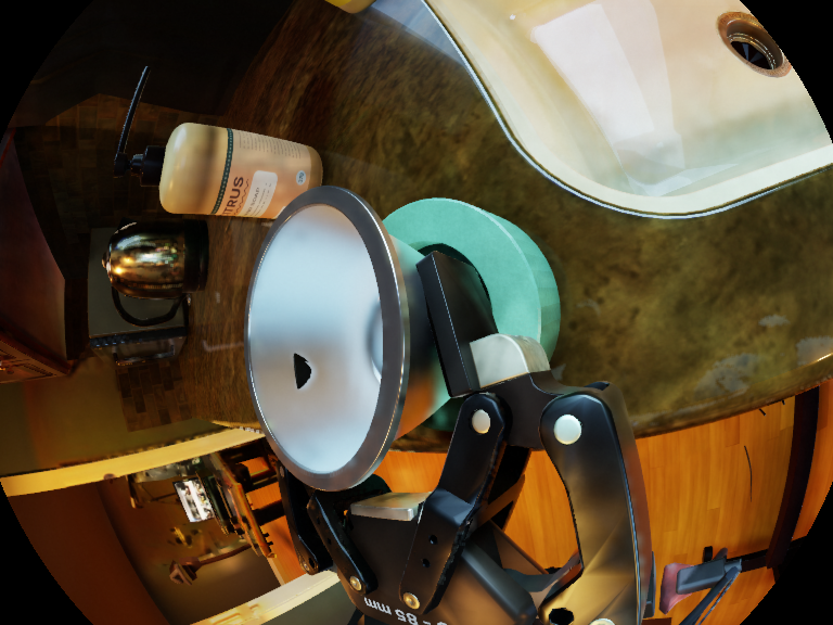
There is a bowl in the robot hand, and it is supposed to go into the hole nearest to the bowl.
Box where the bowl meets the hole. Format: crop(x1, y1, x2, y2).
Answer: crop(300, 200, 600, 500)
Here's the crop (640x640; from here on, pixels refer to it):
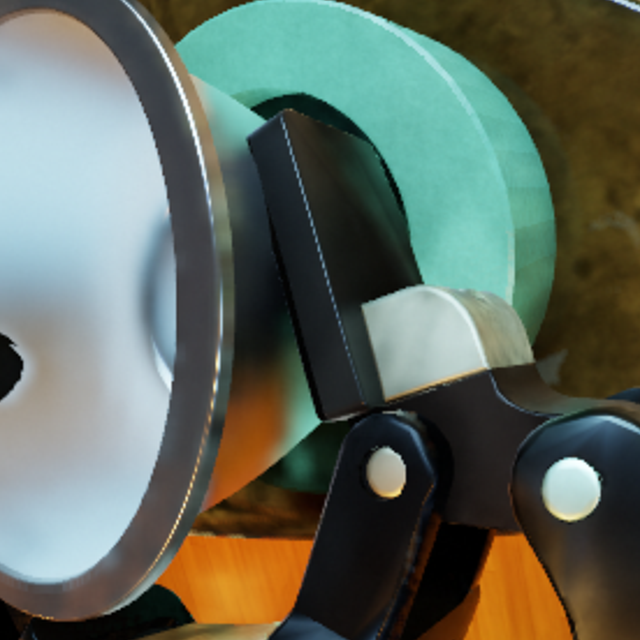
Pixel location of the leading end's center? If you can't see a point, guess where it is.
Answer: [246, 293]
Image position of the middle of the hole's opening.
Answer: [261, 252]
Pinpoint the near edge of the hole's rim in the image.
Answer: [407, 219]
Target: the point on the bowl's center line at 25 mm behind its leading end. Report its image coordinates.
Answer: [151, 294]
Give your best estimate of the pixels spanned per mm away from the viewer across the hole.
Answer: 3.8
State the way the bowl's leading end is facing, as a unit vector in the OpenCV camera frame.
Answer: [0.64, 0.05, 0.77]
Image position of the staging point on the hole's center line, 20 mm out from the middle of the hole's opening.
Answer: [193, 264]
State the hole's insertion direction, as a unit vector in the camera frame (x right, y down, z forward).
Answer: [0.63, -0.09, 0.77]
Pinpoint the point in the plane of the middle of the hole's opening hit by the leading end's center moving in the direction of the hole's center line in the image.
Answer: [265, 288]
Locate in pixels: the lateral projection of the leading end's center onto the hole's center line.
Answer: [242, 256]
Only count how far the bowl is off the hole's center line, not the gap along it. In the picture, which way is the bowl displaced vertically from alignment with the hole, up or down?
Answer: Down
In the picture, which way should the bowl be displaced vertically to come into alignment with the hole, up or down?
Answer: Up
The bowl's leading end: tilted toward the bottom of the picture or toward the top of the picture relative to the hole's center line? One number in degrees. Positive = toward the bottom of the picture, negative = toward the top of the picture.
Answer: 8
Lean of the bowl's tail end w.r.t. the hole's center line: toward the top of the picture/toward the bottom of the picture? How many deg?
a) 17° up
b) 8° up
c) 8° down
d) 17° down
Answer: b
